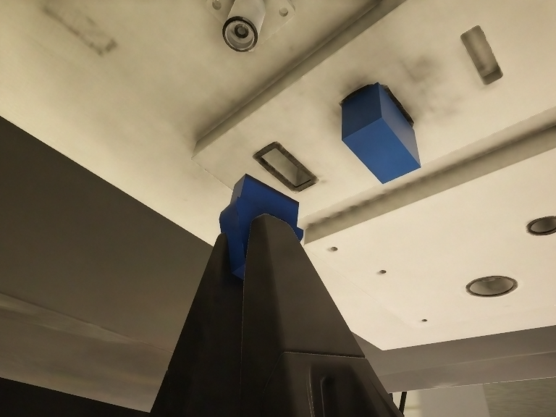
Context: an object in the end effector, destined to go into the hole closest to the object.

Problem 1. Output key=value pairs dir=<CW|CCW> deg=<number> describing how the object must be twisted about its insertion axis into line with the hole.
dir=CW deg=12
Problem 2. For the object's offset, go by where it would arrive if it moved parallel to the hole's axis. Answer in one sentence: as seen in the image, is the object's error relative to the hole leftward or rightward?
Its error is leftward.
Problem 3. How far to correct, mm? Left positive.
-4.7 mm
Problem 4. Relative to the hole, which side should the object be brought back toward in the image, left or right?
Right
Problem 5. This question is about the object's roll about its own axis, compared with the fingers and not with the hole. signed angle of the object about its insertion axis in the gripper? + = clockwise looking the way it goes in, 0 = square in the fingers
-13°
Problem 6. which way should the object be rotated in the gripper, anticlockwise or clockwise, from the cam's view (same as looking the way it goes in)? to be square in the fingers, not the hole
clockwise
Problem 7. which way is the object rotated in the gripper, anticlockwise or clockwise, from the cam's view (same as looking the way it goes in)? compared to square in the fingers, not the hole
anticlockwise
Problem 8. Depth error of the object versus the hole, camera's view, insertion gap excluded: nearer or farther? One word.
nearer
